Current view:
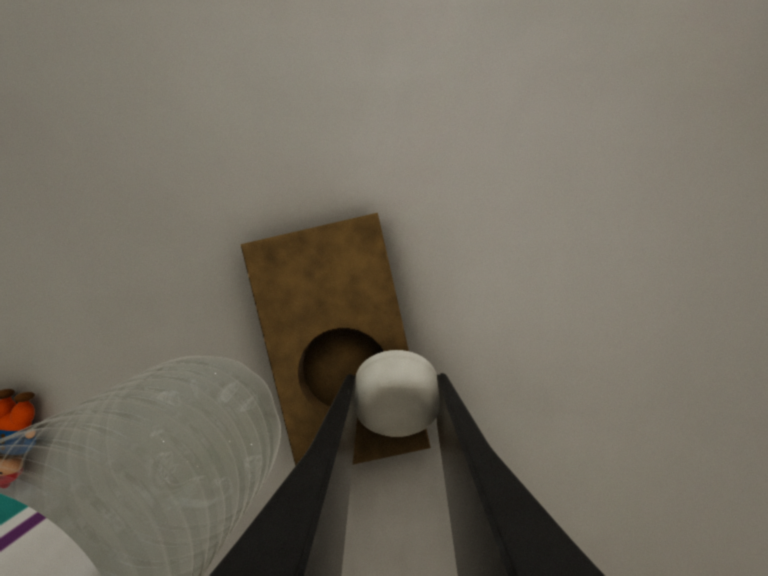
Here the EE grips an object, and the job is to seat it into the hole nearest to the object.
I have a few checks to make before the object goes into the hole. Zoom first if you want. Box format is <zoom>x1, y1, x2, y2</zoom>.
<zoom>210, 250, 510, 550</zoom>
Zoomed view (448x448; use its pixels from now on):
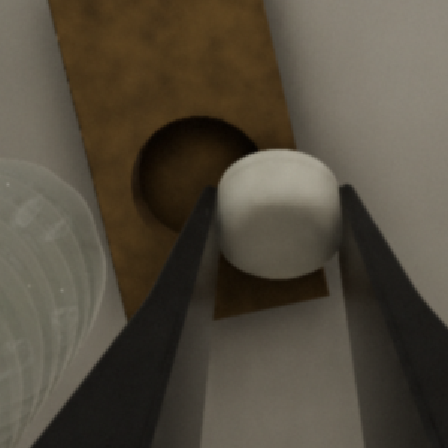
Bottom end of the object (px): (277, 197)
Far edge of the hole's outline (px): (188, 250)

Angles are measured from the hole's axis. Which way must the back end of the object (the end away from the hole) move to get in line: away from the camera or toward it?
Toward it

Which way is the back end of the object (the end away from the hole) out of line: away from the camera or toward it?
Away from the camera
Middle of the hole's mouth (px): (199, 184)
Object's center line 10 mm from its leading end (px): (279, 231)

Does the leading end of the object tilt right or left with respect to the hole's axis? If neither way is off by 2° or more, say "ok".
Left
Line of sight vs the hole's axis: 18°
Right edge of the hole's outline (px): (267, 196)
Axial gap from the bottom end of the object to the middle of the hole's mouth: 0.0087 m
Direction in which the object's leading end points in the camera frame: [0.01, -0.49, 0.87]
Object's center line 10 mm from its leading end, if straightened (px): (278, 212)
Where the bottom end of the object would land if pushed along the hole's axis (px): (277, 186)
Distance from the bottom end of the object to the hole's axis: 0.0192 m
